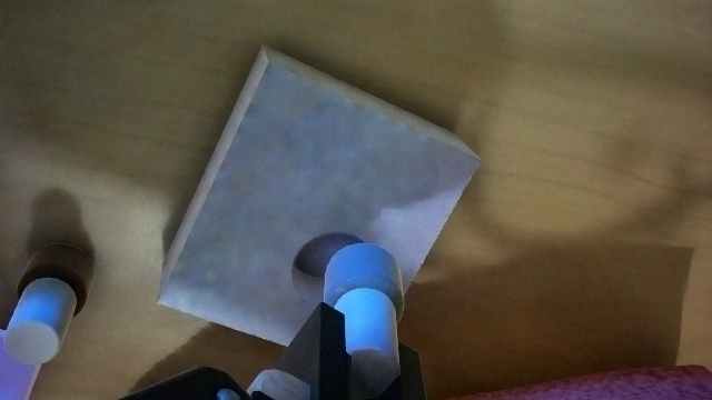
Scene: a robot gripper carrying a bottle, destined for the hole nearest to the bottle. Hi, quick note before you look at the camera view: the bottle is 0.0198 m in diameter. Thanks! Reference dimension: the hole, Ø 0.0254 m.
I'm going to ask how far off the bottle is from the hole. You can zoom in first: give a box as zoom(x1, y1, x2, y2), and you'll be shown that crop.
zoom(220, 60, 560, 400)
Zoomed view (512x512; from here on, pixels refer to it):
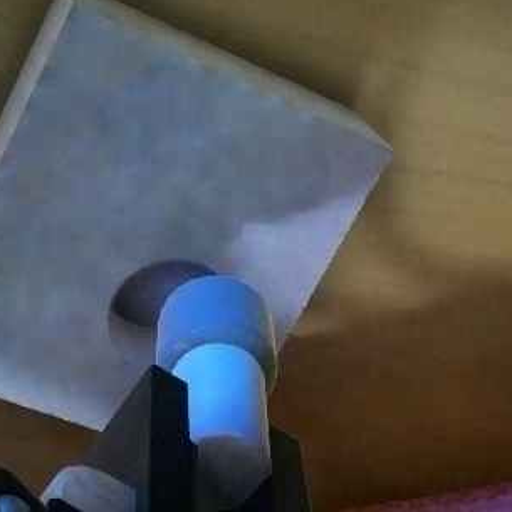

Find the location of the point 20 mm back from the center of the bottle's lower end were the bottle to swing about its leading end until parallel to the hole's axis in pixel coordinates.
[237, 380]

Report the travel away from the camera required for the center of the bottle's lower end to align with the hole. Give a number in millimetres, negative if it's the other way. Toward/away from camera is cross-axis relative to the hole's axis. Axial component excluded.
9.3

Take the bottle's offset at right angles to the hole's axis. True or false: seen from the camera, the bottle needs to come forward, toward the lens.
False

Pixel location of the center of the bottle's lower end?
[215, 322]

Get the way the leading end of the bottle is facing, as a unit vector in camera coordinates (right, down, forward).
[-0.01, -0.42, 0.91]

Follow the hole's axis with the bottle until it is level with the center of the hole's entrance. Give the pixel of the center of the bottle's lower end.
[192, 265]

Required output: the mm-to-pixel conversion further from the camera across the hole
4.4

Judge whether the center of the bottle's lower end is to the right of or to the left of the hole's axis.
right

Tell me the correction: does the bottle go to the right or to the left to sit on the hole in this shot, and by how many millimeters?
To the left, 7.3 millimeters

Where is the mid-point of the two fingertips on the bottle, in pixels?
[187, 450]

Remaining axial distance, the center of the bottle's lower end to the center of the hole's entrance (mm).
23.9 mm

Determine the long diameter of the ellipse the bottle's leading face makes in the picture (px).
114 px

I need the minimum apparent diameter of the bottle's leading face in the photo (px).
97 px
